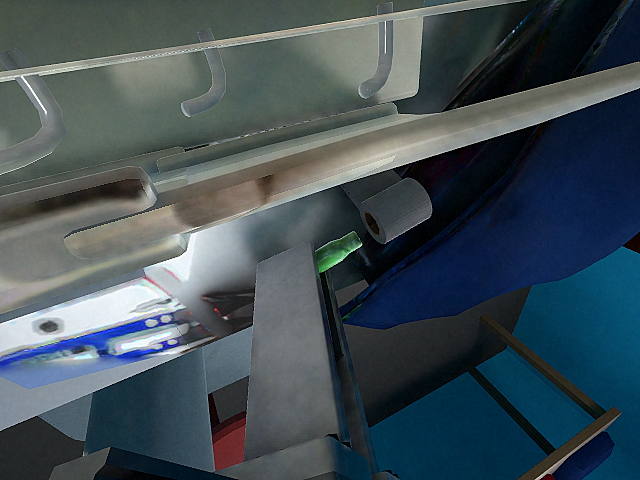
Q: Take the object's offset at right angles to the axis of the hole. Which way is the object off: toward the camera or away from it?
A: Away from the camera, 9 mm.
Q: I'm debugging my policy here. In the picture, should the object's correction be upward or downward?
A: Upward
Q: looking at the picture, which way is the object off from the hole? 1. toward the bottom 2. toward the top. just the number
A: 1
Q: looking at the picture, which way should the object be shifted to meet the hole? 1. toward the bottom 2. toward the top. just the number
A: 2
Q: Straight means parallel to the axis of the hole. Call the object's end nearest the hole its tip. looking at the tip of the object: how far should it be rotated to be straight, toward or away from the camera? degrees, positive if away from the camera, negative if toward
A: +16°
